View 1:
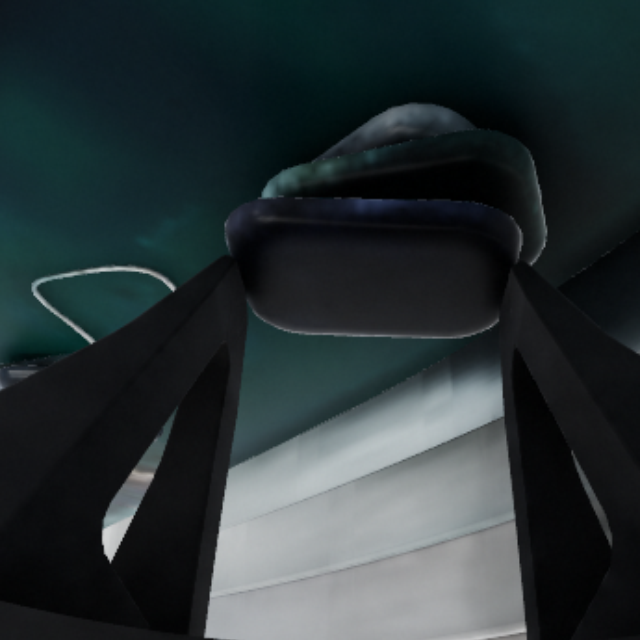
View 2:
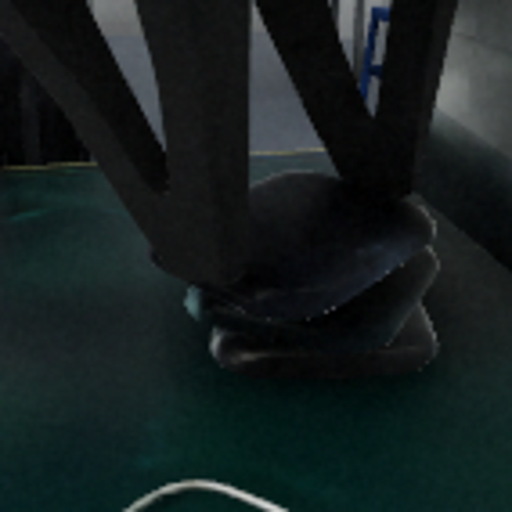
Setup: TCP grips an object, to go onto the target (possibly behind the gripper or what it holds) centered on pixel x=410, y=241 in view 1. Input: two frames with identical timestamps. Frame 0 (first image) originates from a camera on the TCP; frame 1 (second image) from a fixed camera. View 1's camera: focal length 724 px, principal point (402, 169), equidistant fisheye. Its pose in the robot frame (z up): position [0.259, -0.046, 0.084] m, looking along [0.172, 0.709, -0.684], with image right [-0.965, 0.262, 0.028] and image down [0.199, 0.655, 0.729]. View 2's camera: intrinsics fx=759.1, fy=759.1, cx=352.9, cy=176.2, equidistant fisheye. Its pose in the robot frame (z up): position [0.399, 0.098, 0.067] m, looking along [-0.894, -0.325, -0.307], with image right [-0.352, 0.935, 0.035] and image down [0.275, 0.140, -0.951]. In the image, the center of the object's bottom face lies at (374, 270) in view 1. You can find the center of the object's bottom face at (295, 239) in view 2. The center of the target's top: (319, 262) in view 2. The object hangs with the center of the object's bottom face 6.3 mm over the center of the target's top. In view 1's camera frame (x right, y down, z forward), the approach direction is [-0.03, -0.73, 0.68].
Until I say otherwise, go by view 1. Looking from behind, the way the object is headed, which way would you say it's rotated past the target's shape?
Clockwise.
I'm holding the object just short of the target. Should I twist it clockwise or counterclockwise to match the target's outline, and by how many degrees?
Counterclockwise, 15 degrees.
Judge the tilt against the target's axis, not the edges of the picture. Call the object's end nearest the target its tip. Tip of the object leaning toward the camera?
Yes
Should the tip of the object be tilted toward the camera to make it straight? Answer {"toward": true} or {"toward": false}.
{"toward": false}
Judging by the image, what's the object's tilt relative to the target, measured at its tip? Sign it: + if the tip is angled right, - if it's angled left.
3°
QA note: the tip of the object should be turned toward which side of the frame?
Left
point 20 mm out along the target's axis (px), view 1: (414, 344)
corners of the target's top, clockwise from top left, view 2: (175, 289), (283, 210), (441, 237), (370, 334)
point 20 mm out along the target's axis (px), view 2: (322, 157)
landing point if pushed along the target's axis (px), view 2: (295, 272)
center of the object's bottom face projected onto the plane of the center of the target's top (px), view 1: (373, 240)
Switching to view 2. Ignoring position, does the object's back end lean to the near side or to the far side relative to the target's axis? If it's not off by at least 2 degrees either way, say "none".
near side
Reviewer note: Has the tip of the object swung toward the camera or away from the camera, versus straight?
The tip has swung 4° away from the camera.
